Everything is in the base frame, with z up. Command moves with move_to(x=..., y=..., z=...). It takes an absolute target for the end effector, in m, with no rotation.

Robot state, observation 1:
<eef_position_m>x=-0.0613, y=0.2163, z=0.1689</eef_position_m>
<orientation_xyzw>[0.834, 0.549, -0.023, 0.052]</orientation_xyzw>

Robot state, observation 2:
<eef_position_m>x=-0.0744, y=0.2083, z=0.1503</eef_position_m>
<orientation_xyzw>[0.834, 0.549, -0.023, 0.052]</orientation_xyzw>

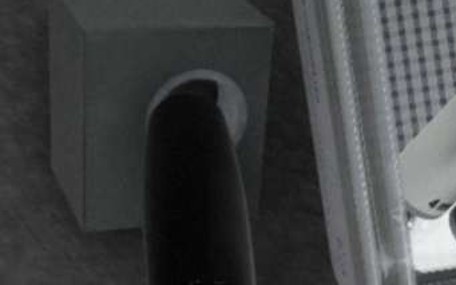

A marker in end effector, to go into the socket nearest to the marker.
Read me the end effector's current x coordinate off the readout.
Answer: -0.0744 m
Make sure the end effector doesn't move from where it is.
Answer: move_to(x=-0.0744, y=0.2083, z=0.1503)
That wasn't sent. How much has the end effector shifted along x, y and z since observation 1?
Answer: x=-0.0131, y=-0.0080, z=-0.0186
